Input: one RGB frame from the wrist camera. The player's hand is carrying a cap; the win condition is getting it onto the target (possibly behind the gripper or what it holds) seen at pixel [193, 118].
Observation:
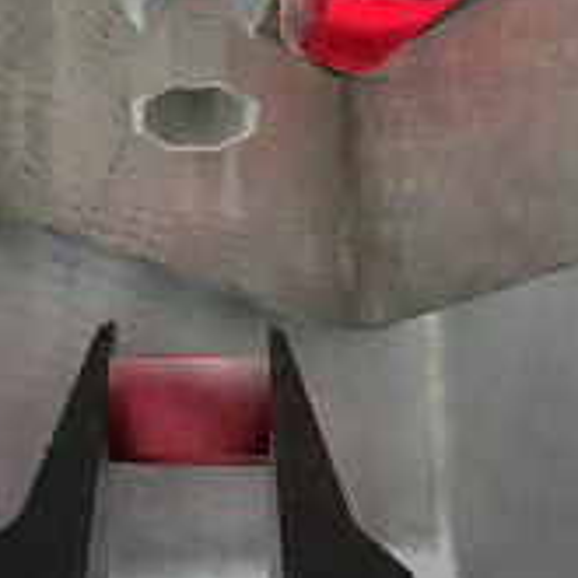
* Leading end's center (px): (190, 361)
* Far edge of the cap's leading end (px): (190, 368)
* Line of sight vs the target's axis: 56°
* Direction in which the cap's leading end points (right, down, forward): [0.01, -0.98, 0.18]
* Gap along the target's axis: 30.8 mm
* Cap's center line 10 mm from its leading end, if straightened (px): (189, 437)
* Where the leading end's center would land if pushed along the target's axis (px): (193, 157)
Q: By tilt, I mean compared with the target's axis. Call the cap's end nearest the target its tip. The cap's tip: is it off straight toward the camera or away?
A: Toward, by 12°.
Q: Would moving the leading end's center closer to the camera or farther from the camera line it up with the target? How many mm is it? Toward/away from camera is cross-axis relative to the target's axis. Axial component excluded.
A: Closer, 9.9 mm
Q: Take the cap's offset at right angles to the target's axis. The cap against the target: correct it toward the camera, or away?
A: toward the camera
